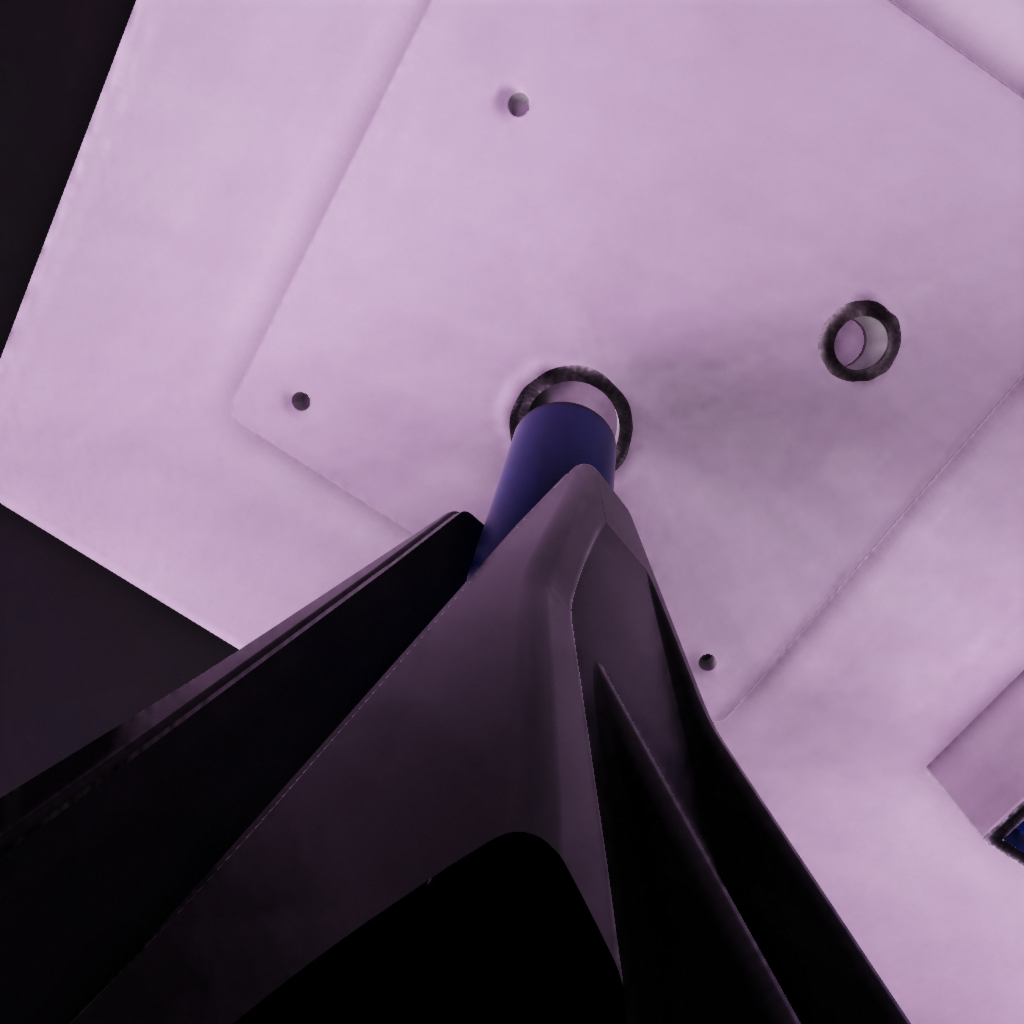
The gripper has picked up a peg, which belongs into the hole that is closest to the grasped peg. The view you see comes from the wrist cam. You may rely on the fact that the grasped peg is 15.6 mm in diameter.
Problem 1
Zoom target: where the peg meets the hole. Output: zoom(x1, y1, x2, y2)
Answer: zoom(500, 340, 680, 520)
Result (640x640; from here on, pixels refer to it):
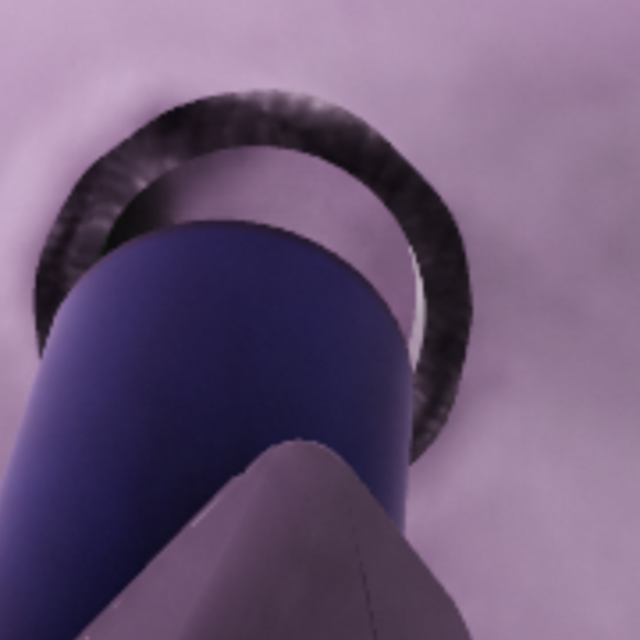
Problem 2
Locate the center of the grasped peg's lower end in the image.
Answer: (227, 381)
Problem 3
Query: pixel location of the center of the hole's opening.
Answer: (253, 319)
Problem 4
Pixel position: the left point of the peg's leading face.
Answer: (45, 372)
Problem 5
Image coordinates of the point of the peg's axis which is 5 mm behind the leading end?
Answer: (215, 443)
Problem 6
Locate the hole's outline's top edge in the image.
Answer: (257, 145)
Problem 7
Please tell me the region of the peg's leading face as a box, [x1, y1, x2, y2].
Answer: [46, 214, 413, 535]
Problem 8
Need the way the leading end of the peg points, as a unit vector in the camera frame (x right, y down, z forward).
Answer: [0.16, -0.58, 0.80]
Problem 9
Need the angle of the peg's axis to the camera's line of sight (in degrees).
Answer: 30.5°
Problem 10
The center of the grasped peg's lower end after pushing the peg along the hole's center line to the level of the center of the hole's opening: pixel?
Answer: (235, 323)
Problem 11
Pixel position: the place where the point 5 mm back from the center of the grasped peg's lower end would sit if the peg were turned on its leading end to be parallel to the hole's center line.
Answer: (224, 401)
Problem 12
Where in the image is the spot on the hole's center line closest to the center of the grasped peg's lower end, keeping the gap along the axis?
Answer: (248, 376)
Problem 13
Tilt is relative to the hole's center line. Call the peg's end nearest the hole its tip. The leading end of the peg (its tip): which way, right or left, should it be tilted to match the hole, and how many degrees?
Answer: Left, 3.9°
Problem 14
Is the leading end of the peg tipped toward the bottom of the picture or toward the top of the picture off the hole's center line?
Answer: up
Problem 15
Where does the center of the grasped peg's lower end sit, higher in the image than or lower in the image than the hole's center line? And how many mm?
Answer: lower, 0.2 mm
